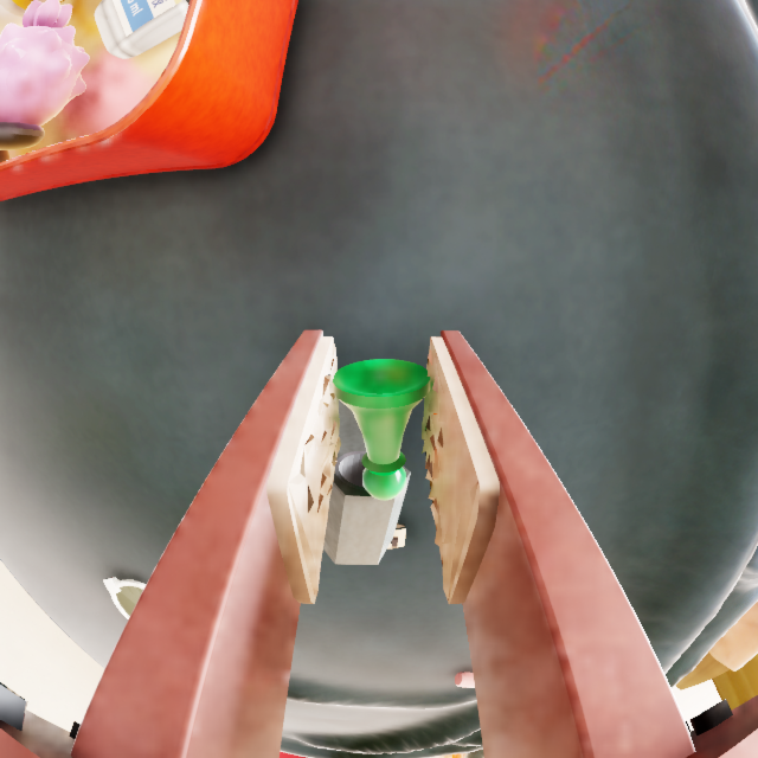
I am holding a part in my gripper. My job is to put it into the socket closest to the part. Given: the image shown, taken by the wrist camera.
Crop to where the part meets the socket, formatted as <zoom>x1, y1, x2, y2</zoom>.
<zoom>270, 330, 540, 600</zoom>
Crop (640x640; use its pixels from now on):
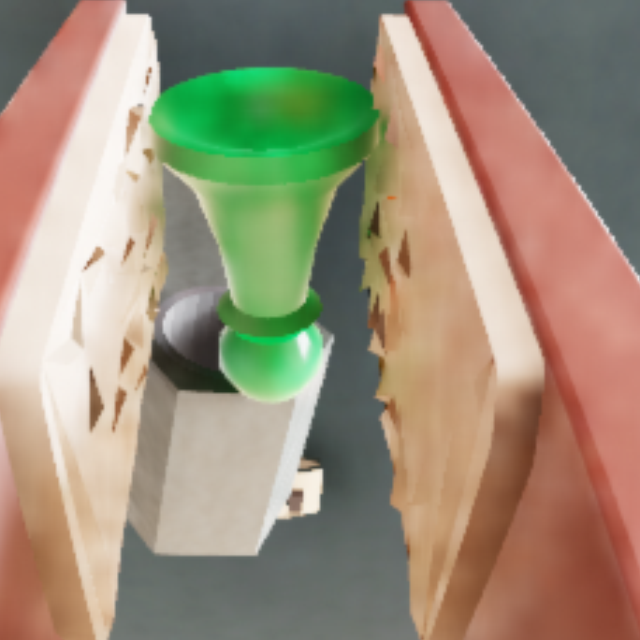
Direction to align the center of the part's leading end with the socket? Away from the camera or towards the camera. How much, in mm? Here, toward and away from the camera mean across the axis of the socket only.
7.0 mm away
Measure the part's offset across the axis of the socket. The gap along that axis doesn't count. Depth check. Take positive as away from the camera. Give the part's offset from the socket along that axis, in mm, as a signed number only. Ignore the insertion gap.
-7.0
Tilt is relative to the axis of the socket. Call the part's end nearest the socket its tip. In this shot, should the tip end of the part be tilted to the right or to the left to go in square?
It should be tilted to the left.
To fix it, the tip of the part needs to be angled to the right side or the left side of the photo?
It needs to be angled to the left side.
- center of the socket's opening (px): x=228, y=330
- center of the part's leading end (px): x=271, y=387
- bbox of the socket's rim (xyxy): [163, 292, 292, 373]
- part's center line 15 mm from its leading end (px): x=267, y=241
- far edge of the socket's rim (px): x=237, y=294
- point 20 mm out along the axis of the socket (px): x=262, y=140
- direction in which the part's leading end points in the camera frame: [0.03, 0.92, 0.39]
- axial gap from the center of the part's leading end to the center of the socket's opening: 0.1 mm
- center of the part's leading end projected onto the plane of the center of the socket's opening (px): x=271, y=388
